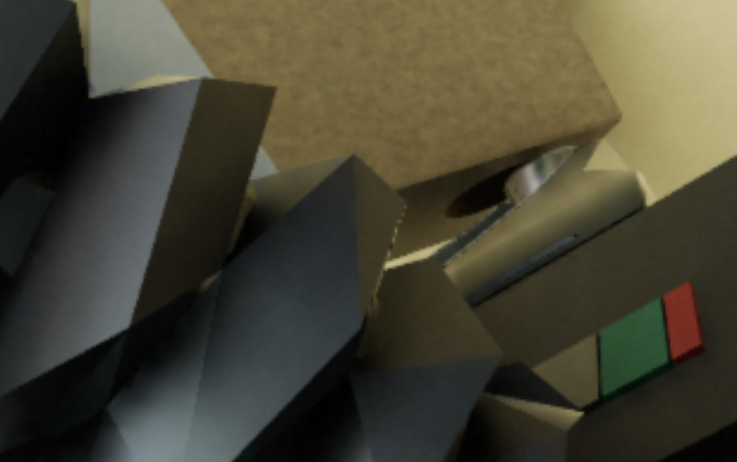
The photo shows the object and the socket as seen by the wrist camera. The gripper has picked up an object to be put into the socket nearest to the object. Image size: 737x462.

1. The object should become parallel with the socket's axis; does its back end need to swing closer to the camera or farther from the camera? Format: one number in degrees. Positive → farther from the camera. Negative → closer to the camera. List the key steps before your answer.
If it were straight, the object would be seen about 76° from end-on
It's seen about 75° from end-on
Its back end leans 76 - 75 = 1° closer to the camera, so its leading end points farther from the camera
Final answer: +1

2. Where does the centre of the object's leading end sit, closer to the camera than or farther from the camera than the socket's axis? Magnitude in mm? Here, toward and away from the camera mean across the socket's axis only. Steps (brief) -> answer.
Leading end at (542, 167), socket at (499, 188)
Gap along the axis ≈ 0.9 mm
Pushed straight in, it lands at (539, 161)
Its miss has a component of 5.5 px closer to the camera
Scale that way ≈ 1.71 px/mm
Offset = 5.5 / 1.71 = 3.2 mm
Final answer: closer, 3.2 mm

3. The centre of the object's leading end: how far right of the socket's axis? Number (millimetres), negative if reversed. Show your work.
Leading end at (542, 167), socket at (499, 188)
Gap along the axis ≈ 0.9 mm
Pushed straight in, it lands at (539, 161)
Its miss has a component of 48.4 px right
Scale that way ≈ 7.13 px/mm
Offset = 48.4 / 7.13 = 6.8 mm
Final answer: +6.8
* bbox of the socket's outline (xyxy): [444, 157, 553, 218]
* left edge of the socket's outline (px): (445, 216)
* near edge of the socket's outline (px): (491, 175)
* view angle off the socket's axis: 76°
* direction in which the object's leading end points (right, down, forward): [-0.44, -0.85, 0.27]
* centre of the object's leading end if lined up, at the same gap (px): (502, 194)
